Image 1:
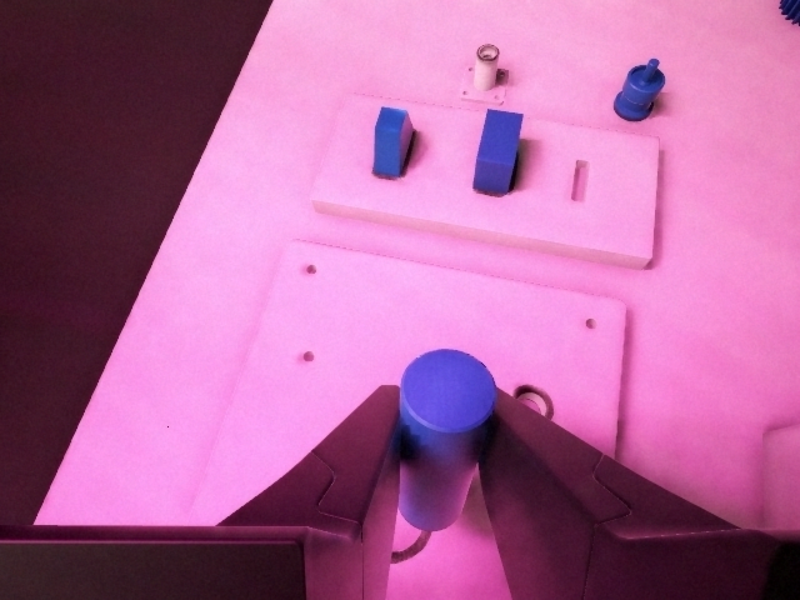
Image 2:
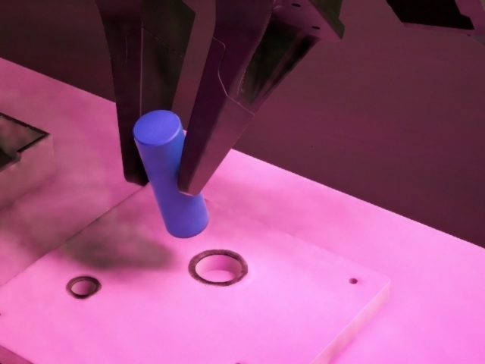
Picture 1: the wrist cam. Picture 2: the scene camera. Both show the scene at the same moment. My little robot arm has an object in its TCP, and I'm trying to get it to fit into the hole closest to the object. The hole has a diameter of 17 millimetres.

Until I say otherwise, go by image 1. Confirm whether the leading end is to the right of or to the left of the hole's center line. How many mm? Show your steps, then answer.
Leading end at (429, 496), hole at (392, 517)
Gap along the axis ≈ 20.8 mm
Pushed straight in, it lands at (430, 499)
Its miss has a component of 37.9 px to the right
Scale that way ≈ 3.68 px/mm
Offset = 37.9 / 3.68 = 10.3 mm
Final answer: Right, 10.3 mm

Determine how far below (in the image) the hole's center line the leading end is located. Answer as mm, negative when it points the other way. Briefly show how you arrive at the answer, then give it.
Leading end at (429, 496), hole at (392, 517)
Gap along the axis ≈ 20.8 mm
Pushed straight in, it lands at (430, 499)
Its miss has a component of 17.6 px toward the top of the picture
Scale that way ≈ 3.96 px/mm
Offset = 17.6 / 3.96 = 4.4 mm
Final answer: -4.4

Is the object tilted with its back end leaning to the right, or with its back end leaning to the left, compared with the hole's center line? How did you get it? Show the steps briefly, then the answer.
Leading end at (429, 496)
30 mm back along its center line: (439, 439)
If it were straight, that would be at (429, 490)
The difference has a component of 11.6 px to the right
At about 5.31 px/mm, that's 11.6 / 5.31 = 2.2 mm
Its back end leans asin(2.2 / 30) = 4° that way, so its leading end points to the left
Final answer: Right

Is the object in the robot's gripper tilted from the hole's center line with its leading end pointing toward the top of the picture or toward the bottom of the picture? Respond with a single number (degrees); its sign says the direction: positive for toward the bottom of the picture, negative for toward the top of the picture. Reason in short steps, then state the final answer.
Leading end at (429, 496)
30 mm back along its center line: (439, 439)
If it were straight, that would be at (429, 490)
The difference has a component of 51.4 px toward the top of the picture
At about 5.53 px/mm, that's 51.4 / 5.53 = 9.3 mm
Its back end leans asin(9.3 / 30) = 18° that way, so its leading end points toward the bottom of the picture
Final answer: +18
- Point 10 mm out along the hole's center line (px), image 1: (389, 517)
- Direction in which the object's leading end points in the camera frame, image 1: [-0.02, 0.65, 0.76]
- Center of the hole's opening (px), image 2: (218, 267)
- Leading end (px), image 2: (187, 221)
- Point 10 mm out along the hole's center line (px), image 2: (218, 245)
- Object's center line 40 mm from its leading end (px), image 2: (162, 146)
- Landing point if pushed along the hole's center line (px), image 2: (188, 267)
